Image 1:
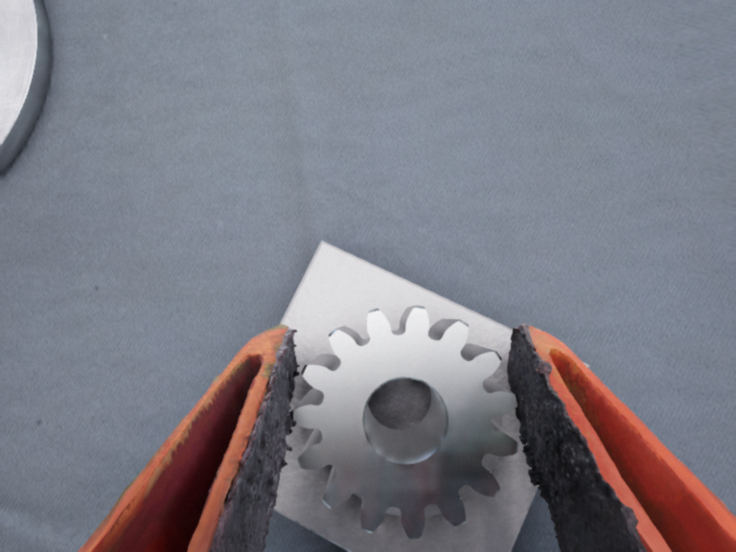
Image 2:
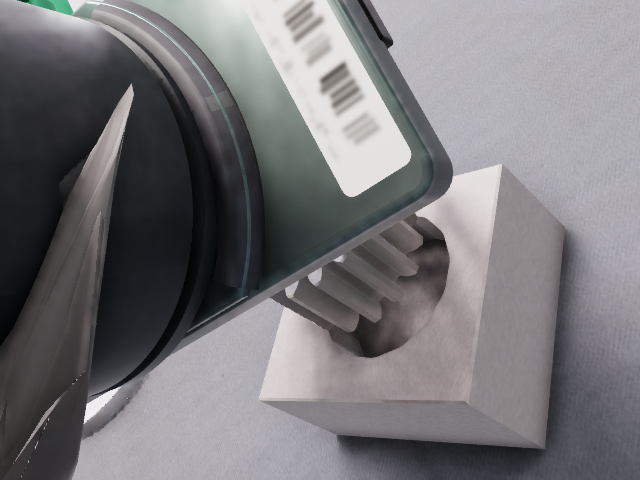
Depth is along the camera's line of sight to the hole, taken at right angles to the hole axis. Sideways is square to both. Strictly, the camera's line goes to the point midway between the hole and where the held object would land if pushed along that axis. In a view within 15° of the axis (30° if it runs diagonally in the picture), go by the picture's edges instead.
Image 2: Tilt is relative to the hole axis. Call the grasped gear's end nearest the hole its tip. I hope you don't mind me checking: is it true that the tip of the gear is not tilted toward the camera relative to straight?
Yes
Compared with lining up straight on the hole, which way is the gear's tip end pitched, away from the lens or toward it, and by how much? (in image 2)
Away from the lens, 5°
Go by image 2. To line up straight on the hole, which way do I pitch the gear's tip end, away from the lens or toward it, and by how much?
Toward the lens, 5°
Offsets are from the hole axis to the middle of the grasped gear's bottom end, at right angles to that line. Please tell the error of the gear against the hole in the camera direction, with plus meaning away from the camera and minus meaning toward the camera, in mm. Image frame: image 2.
+7.4 mm
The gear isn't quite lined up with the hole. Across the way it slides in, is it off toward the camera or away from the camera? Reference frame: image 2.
away
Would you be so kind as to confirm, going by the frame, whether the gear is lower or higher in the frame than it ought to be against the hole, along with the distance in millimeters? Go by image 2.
Higher, 1.1 mm
